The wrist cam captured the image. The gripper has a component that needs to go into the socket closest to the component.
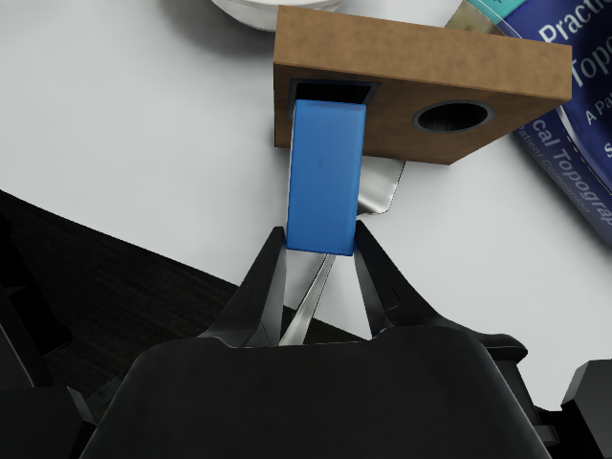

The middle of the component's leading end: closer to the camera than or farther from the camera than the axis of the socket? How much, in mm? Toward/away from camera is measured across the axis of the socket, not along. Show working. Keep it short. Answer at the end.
Leading end at (325, 110), socket at (327, 104)
Gap along the axis ≈ 4.4 mm
Pushed straight in, it lands at (326, 100)
Its miss has a component of 3.1 px closer to the camera
Scale that way ≈ 1.05 px/mm
Offset = 3.1 / 1.05 = 3.0 mm
=> closer, 3.0 mm
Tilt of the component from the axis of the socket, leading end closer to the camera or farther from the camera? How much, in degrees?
closer, 11°
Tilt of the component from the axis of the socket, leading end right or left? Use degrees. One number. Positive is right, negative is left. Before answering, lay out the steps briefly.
Leading end at (325, 110)
50 mm back along its center line: (316, 219)
If it were straight, that would be at (317, 218)
The difference has a component of 1.2 px left
At about 2.19 px/mm, that's 1.2 / 2.19 = 0.5 mm
Its rear end leans asin(0.5 / 50) = 1° that way, so its leading end points right
=> 1
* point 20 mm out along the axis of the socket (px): (324, 145)
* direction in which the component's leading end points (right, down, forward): [0.08, -0.99, -0.11]
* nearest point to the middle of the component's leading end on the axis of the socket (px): (327, 113)
